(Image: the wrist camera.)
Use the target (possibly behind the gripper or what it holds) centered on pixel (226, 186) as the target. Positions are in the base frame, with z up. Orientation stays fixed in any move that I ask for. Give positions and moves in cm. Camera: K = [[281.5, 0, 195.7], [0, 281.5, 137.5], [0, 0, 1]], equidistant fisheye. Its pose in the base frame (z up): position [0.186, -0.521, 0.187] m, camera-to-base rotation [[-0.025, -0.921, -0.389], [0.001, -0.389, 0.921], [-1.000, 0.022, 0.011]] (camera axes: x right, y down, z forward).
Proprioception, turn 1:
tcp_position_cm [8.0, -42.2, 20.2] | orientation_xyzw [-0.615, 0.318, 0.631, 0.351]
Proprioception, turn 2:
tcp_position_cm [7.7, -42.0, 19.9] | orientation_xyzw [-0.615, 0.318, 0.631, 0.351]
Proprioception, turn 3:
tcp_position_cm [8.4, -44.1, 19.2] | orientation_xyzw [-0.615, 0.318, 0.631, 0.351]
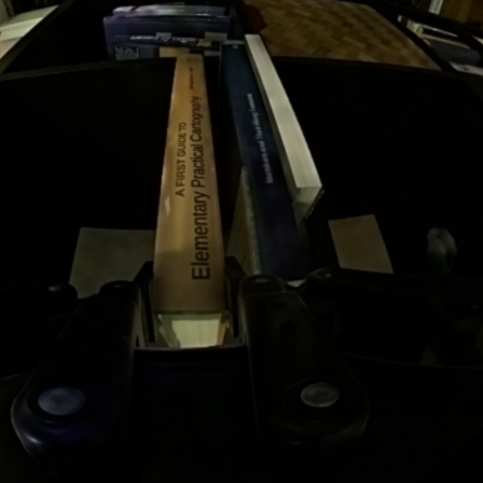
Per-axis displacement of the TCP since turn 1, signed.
[0.4, -1.9, -1.0]

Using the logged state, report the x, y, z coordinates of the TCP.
[8.4, -44.1, 19.2]
